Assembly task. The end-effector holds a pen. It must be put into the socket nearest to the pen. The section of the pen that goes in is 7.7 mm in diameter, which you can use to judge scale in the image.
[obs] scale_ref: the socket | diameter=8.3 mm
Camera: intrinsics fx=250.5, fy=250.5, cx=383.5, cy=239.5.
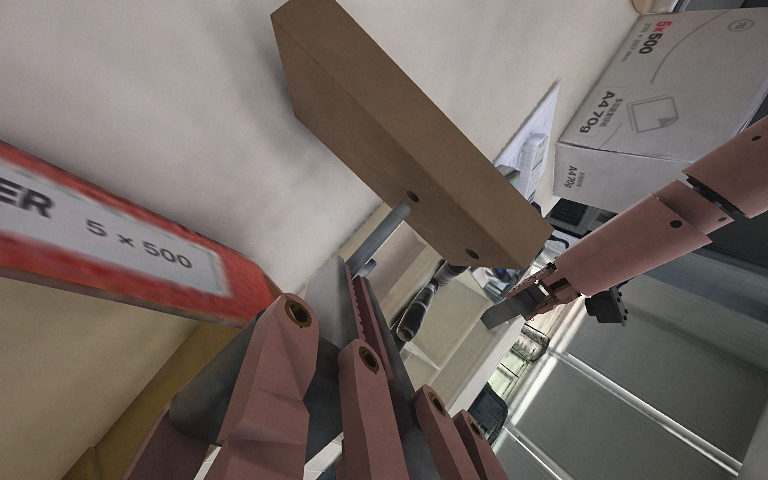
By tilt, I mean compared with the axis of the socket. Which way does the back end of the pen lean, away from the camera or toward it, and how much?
Away from the camera, 5 degrees.
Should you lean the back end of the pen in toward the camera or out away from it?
toward
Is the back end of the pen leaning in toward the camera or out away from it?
away
